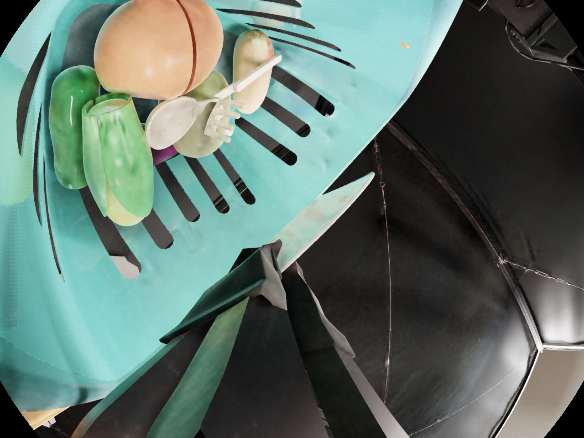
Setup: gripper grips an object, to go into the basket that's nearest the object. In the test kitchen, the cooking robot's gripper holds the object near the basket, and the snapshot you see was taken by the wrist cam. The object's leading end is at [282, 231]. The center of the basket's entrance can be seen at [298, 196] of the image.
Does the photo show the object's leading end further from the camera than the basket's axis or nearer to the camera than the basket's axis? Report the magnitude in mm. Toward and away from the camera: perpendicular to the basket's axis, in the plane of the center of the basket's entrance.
Can't tell exactly from this view: somewhere between 20 mm nearer and 1 mm nearer. A closer look or another angle would help.
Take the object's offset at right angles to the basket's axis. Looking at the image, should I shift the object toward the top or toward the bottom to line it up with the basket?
Shift it toward the top of the image.
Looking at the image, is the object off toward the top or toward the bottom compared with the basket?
It's off toward the bottom of the image.
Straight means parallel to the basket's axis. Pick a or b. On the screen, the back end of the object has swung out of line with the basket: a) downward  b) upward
a
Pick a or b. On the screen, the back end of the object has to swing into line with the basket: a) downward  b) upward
b
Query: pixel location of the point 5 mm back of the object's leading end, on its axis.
[289, 239]
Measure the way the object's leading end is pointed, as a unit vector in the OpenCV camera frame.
[-0.68, -0.73, 0.04]
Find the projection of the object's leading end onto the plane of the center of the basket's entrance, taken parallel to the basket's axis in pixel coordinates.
[272, 221]
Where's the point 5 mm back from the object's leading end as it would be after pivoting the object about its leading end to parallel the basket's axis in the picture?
[290, 238]
